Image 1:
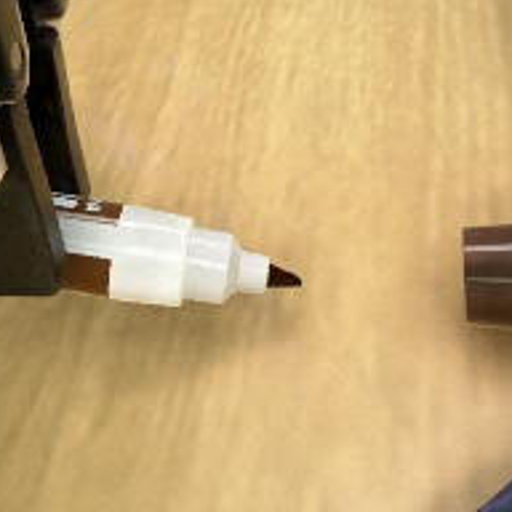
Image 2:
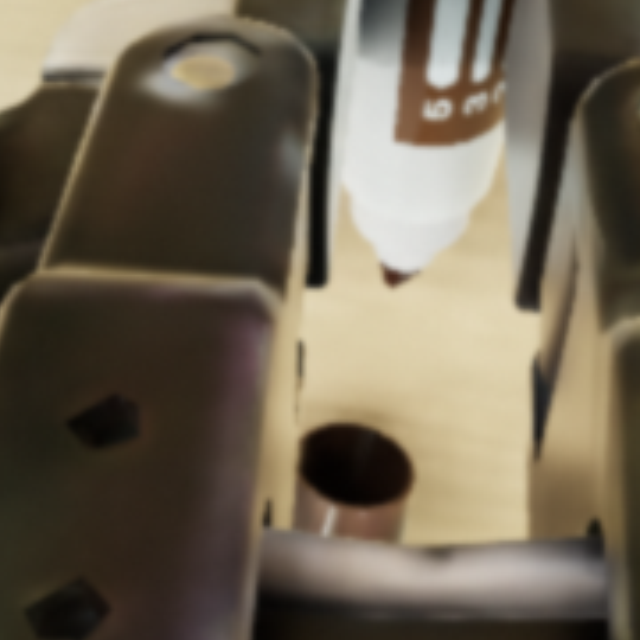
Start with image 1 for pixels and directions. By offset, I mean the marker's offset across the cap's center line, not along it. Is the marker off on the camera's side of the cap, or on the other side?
the other side
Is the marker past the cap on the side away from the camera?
Yes
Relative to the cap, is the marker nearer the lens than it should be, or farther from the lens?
Farther
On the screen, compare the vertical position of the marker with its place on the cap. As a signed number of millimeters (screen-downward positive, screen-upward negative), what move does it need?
-1.7 mm
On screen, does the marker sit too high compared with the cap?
No
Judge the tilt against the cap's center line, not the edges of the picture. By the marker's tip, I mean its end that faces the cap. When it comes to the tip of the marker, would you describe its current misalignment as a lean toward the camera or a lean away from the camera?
Away
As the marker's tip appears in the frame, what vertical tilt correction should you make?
Tip tilted up
